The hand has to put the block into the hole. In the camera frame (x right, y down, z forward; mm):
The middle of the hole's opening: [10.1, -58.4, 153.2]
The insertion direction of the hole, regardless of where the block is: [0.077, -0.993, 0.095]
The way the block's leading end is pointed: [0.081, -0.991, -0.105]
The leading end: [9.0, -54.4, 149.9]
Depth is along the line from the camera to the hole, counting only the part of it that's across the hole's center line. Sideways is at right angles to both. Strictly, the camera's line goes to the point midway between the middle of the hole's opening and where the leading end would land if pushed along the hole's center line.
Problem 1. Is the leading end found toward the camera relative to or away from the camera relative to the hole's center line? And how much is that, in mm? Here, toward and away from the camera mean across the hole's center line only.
3.0 mm toward
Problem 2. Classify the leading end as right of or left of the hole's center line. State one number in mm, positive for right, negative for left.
-0.7
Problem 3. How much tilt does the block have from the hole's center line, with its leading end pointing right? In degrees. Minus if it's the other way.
1
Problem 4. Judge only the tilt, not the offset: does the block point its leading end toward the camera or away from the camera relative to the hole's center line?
toward
